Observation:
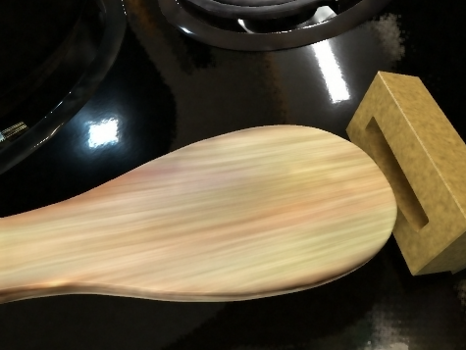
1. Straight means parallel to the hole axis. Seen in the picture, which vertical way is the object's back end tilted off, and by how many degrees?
Down, 9°

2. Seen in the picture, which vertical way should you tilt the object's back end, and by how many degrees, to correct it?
Up, 9°

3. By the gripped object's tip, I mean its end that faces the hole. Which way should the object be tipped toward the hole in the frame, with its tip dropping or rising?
dropping

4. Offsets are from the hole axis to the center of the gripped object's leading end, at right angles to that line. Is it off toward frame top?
No

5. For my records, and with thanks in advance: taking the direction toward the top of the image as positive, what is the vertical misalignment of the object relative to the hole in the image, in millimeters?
-2.6 mm

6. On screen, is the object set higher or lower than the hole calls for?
lower

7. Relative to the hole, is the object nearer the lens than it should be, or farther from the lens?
Nearer
